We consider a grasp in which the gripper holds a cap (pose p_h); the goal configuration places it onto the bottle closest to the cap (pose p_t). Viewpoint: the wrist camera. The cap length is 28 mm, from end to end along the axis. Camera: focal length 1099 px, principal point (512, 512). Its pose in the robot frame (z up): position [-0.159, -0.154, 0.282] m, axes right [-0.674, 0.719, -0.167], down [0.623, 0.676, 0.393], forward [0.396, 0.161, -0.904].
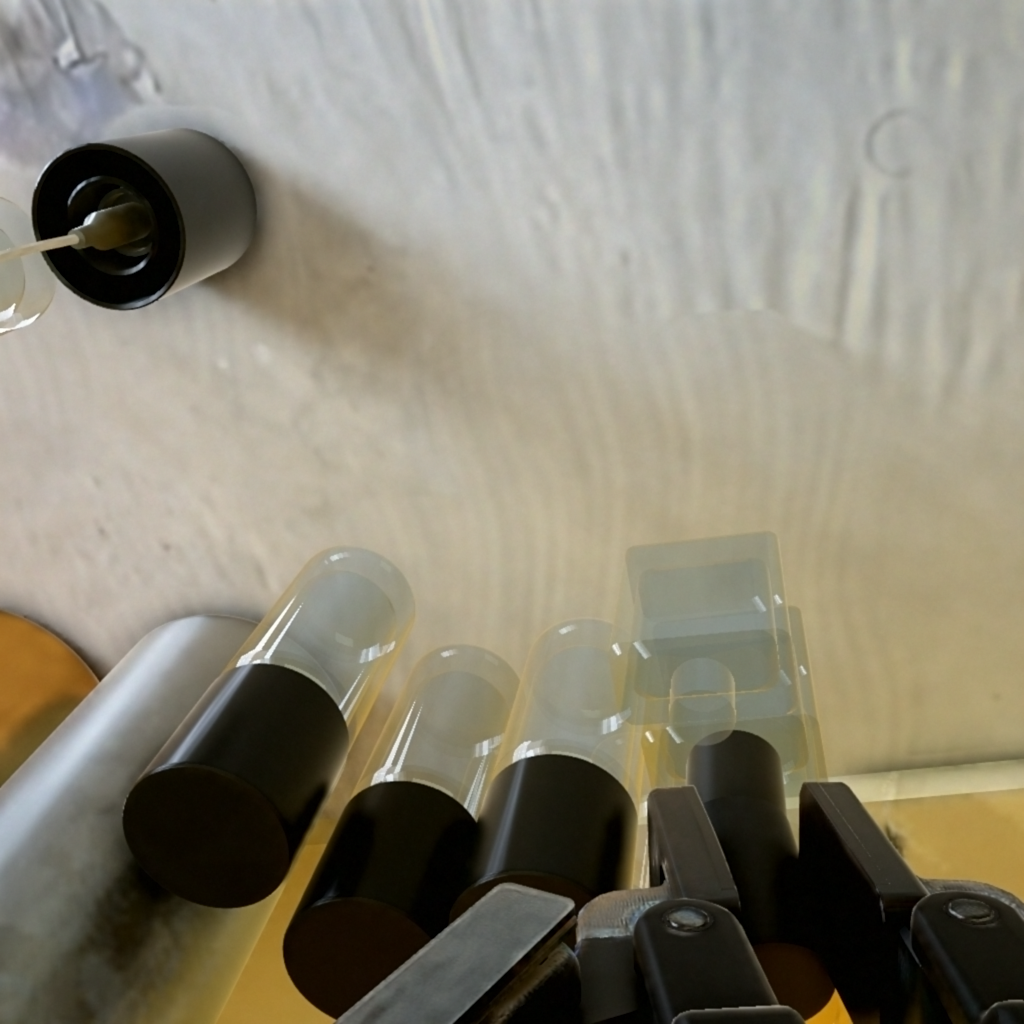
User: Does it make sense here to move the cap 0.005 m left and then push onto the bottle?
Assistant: Not yet. Swing the cap's rear end 10° left and 7° towards the camera, pivoting on its leading end. Then make that move, and push it straight on.
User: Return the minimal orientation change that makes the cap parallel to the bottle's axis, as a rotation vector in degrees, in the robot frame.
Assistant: [11, 3, 0]
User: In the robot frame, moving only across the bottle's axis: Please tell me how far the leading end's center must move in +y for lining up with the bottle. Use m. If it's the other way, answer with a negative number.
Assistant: -0.004
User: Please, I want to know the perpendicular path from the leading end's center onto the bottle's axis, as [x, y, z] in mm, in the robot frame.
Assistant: [3.2, -3.9, 0.0]
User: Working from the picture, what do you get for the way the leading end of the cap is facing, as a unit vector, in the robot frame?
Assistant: [0.05, -0.20, -0.98]
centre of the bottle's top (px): (702, 717)
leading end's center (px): (731, 840)
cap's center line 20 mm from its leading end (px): (757, 944)
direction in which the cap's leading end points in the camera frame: [-0.01, -0.49, 0.87]
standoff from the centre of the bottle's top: 0.033 m
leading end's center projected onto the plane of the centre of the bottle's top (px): (729, 722)
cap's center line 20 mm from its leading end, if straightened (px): (733, 933)
